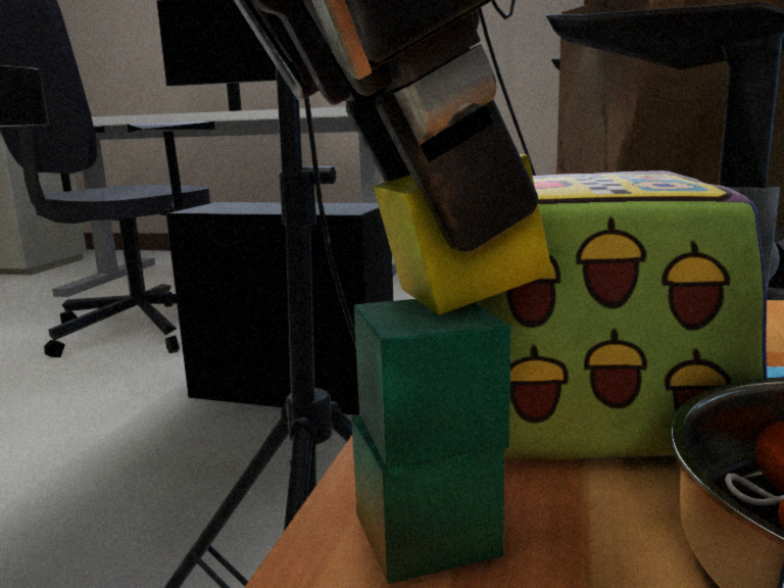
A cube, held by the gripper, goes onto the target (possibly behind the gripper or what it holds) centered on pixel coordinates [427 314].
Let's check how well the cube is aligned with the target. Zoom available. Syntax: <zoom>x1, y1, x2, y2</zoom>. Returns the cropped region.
<zoom>280, 70, 740, 530</zoom>
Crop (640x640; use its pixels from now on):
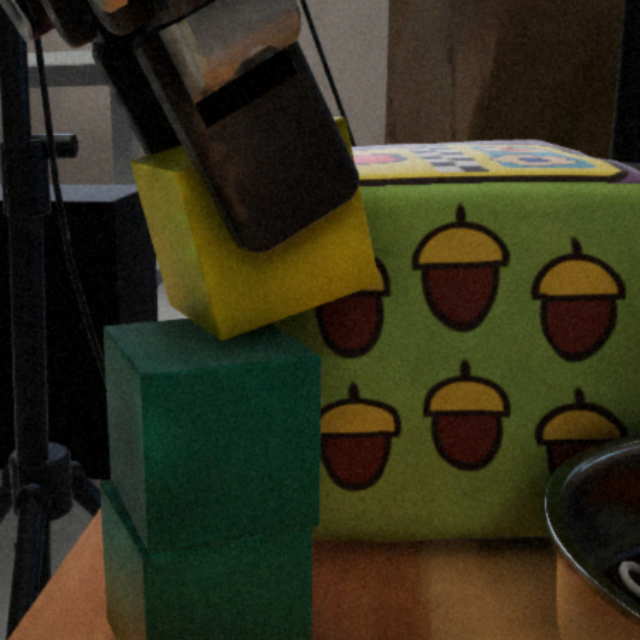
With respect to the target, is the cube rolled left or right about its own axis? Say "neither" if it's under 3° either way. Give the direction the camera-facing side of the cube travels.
neither
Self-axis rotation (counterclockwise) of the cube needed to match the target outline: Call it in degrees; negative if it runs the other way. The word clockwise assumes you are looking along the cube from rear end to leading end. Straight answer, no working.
-2
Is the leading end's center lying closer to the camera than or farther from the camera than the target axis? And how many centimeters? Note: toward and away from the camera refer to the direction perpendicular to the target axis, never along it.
1.5 cm farther
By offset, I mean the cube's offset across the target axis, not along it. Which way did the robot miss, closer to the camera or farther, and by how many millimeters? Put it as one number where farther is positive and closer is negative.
+15 mm
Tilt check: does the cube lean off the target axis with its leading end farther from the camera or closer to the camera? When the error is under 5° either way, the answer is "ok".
ok
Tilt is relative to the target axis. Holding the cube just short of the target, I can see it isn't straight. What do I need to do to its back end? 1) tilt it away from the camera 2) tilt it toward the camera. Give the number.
1
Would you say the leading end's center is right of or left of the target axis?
right
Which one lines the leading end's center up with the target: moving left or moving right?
left
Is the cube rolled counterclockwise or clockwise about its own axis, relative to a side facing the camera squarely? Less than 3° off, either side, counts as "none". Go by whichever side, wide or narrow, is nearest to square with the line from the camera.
counterclockwise
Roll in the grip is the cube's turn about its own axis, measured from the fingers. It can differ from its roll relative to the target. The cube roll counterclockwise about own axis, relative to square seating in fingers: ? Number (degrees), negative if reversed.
2
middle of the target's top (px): (204, 339)
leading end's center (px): (268, 294)
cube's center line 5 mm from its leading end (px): (261, 268)
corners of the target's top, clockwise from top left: (101, 325), (256, 309), (323, 355), (140, 376)
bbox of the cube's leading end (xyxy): [169, 256, 380, 341]
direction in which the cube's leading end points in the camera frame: [0.26, 0.92, 0.29]
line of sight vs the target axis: 73°
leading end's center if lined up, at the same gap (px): (204, 317)
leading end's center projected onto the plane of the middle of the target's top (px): (268, 315)
